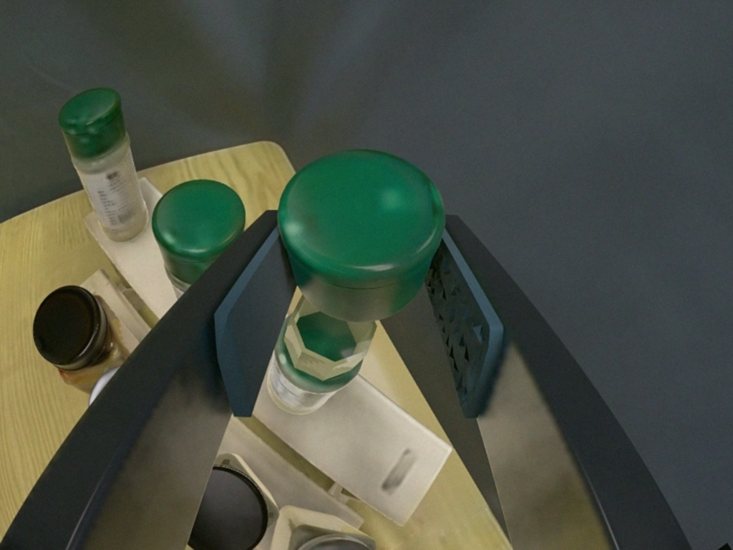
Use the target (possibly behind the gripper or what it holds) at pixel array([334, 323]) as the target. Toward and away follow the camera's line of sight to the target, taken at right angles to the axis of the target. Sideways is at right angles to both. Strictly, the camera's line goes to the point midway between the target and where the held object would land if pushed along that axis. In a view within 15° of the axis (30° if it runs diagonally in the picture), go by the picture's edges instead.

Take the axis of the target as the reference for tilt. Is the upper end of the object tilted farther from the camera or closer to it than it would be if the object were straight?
closer
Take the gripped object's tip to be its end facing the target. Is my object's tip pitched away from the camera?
Yes.
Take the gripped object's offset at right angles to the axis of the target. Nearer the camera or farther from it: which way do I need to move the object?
Nearer the camera.
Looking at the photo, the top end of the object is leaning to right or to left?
left
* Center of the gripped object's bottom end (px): (359, 260)
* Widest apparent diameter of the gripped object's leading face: 133 px
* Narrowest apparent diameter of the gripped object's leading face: 113 px
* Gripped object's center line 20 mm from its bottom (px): (361, 210)
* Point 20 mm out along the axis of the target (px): (350, 296)
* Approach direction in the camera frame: [-0.29, 0.48, 0.82]
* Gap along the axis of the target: 30.0 mm
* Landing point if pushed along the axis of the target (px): (334, 308)
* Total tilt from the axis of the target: 15 degrees
